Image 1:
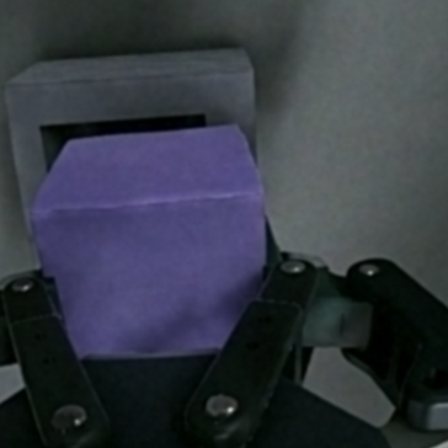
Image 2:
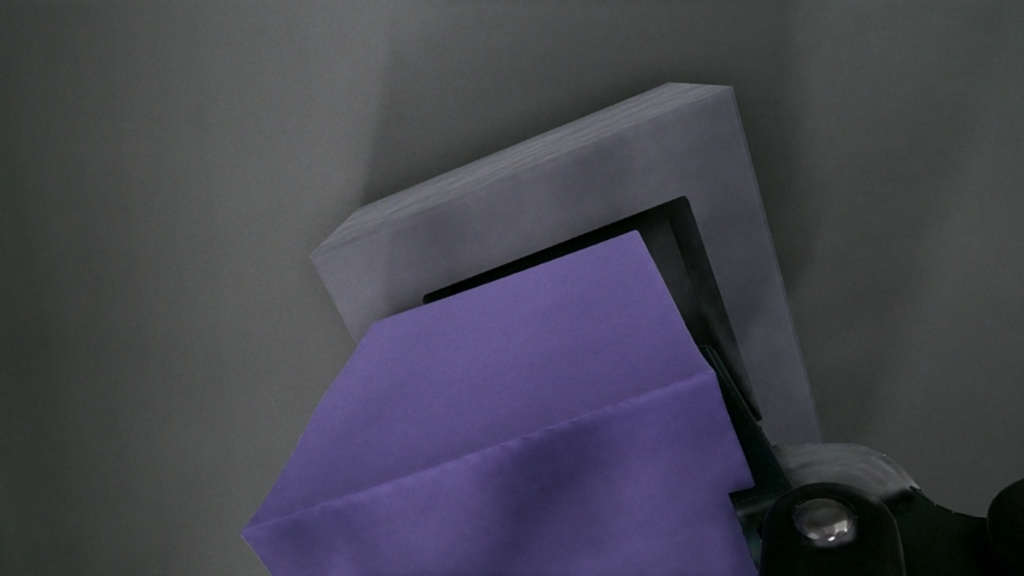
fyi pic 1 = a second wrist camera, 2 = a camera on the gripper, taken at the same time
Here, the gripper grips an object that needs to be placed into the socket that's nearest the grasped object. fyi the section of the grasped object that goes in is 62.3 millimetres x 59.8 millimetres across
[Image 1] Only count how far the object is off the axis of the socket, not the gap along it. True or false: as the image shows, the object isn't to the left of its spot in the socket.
True

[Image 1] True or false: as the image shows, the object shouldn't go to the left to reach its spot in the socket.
False

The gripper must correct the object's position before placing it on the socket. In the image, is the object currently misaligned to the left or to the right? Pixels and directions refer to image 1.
To the right

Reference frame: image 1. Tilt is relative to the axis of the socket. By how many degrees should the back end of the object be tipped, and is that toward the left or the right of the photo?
4.8°, toward the left.

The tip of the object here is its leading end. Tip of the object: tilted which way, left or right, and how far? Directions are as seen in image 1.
4.8° to the left

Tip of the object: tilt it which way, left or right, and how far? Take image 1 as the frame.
4.8° to the right

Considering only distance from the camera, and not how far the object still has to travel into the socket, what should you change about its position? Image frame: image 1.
Move it farther from the camera
